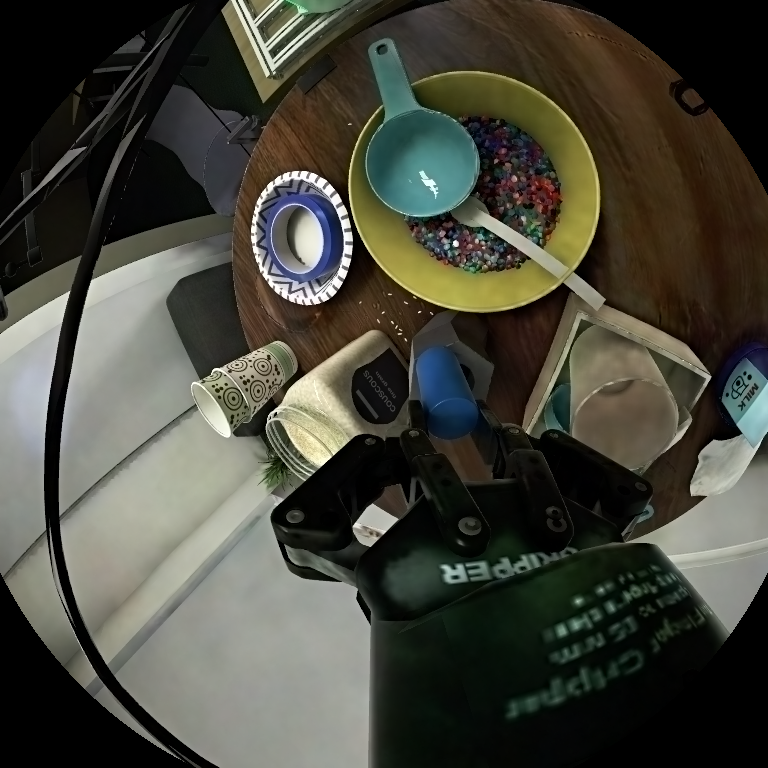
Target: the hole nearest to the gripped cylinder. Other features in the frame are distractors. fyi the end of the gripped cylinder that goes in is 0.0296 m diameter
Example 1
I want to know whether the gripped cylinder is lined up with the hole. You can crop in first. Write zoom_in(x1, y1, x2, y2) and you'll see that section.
zoom_in(360, 310, 540, 490)
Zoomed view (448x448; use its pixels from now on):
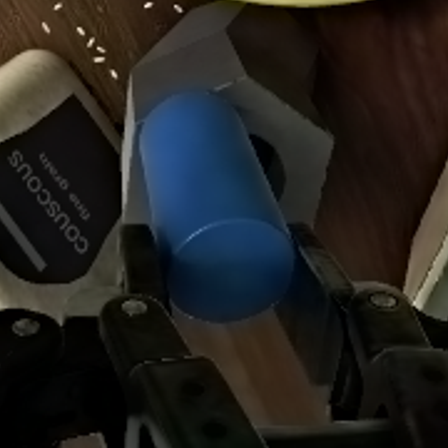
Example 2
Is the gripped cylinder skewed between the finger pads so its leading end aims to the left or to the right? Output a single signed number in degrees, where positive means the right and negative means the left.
0
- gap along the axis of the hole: 2 mm
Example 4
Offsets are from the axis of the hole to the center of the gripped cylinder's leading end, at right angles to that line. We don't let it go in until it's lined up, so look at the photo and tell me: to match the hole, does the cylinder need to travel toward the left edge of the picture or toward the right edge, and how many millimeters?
Toward the right edge, 7 mm
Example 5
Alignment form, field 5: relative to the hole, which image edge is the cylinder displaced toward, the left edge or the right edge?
Left edge
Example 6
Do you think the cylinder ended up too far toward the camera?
Yes
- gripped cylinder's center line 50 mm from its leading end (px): [224, 248]
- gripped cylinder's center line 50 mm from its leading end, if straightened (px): [213, 238]
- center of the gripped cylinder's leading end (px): [191, 138]
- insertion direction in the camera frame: [0.06, -0.50, 0.87]
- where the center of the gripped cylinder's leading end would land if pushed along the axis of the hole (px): [190, 135]
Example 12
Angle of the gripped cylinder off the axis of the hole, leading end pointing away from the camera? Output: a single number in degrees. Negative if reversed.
-4
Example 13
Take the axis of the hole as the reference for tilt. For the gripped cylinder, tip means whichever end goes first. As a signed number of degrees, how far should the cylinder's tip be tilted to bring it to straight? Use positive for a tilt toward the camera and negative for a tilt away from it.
-4°
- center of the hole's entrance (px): [228, 183]
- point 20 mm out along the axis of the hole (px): [238, 220]
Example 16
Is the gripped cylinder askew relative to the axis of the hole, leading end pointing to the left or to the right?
left
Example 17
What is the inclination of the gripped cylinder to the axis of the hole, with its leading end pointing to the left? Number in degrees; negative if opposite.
2
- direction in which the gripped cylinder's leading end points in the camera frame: [0.00, -0.54, 0.84]
